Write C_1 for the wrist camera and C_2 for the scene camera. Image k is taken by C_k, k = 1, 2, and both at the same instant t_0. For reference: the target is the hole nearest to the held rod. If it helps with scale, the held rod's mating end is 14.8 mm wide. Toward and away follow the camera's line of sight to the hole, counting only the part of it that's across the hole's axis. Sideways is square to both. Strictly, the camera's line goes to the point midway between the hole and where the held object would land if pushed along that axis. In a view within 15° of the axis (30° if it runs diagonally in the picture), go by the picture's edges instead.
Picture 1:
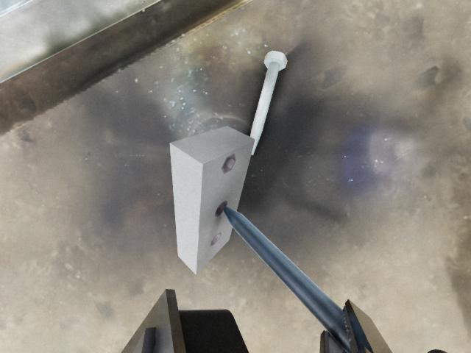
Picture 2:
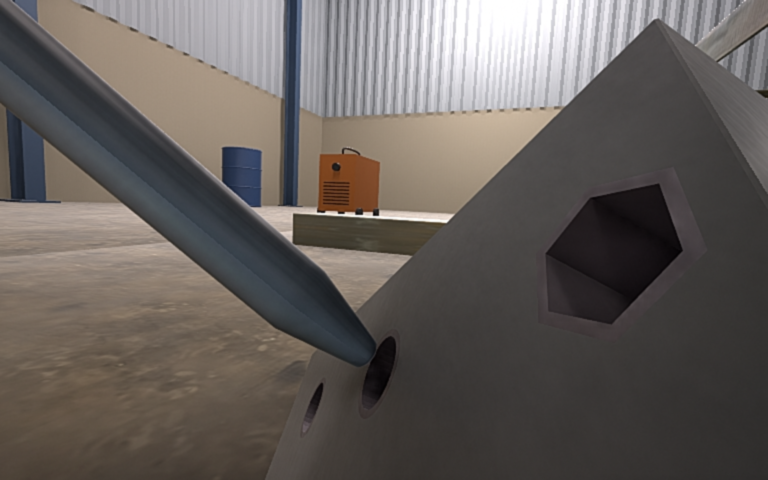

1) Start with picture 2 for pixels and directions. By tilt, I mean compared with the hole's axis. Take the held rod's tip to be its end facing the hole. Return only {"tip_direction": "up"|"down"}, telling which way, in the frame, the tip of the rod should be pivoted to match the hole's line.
{"tip_direction": "up"}
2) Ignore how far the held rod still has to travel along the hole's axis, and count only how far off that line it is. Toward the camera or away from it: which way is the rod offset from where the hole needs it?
Toward
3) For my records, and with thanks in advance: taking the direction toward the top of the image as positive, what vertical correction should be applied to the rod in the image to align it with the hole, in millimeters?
-2.0 mm
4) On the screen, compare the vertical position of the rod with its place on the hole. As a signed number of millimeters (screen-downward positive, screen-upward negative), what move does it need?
+2.0 mm
